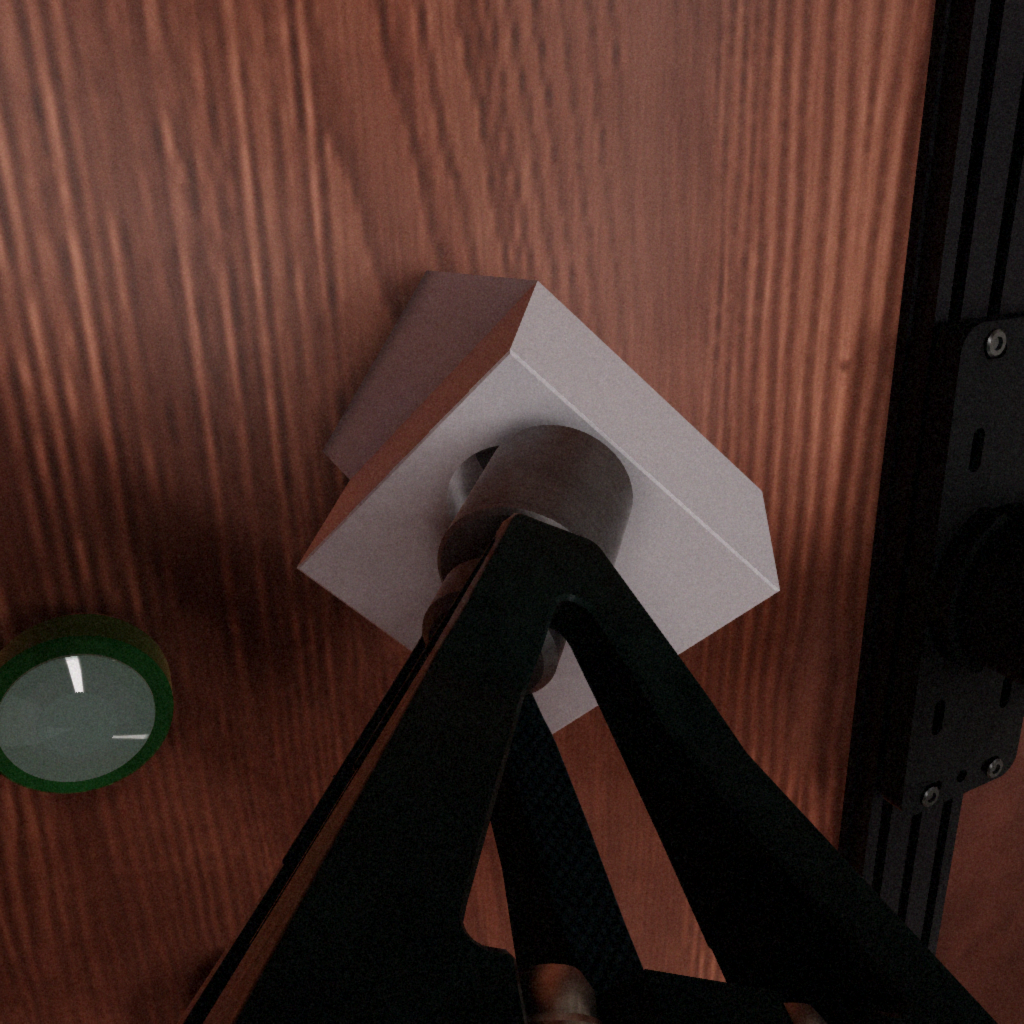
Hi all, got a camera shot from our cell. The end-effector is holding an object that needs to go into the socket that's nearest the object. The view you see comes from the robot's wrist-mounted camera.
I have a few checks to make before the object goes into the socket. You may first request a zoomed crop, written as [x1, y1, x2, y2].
[390, 240, 840, 690]
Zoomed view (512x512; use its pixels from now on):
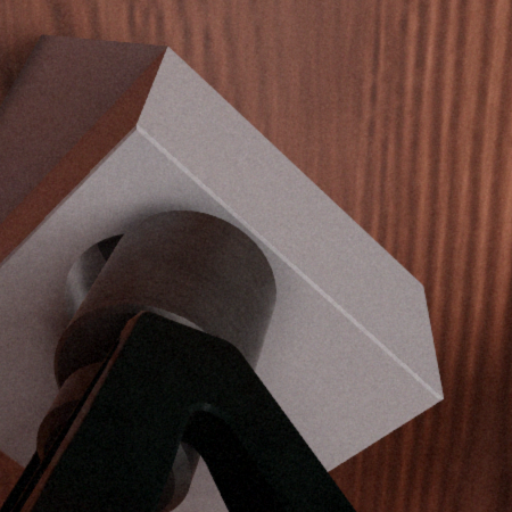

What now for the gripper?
Tilt the object's back end 7 degrees right and 2 degrees toward the camera, pivoting on its leading end. Move the object 6.4 mm left and 10.0 mm away from the camera. Then push it straight in.

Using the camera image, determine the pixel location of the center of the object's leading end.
(193, 283)

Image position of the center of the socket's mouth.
(145, 305)

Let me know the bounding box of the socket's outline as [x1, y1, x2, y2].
[64, 232, 227, 371]

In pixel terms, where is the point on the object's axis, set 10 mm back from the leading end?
(176, 320)

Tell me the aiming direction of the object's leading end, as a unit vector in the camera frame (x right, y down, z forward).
[0.28, -0.55, 0.78]

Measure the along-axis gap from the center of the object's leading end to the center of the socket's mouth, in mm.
5.8 mm

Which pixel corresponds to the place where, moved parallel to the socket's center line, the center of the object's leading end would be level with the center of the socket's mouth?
(196, 263)

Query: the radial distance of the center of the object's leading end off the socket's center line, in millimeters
11.9 mm
